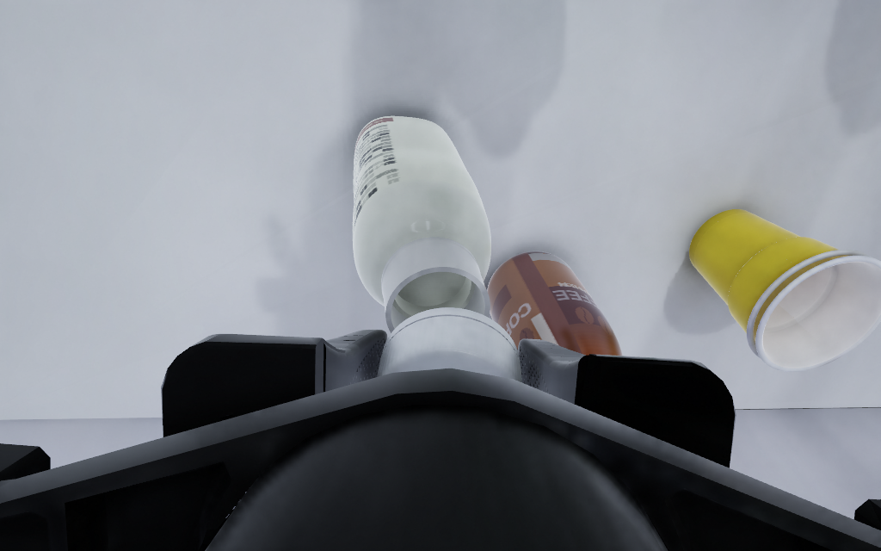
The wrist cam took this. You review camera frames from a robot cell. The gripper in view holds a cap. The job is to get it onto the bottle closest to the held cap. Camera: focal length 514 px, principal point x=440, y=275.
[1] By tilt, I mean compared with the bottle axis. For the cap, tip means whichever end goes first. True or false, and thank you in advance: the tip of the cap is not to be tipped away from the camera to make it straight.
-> True
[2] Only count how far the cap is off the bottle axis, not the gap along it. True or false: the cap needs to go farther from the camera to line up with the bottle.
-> False
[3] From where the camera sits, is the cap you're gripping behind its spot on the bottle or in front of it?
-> Behind
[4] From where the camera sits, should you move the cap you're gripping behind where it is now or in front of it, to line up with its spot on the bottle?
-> In front
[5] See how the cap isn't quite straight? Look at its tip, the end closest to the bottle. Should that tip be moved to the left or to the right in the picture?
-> Left
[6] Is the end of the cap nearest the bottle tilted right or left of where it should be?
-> right
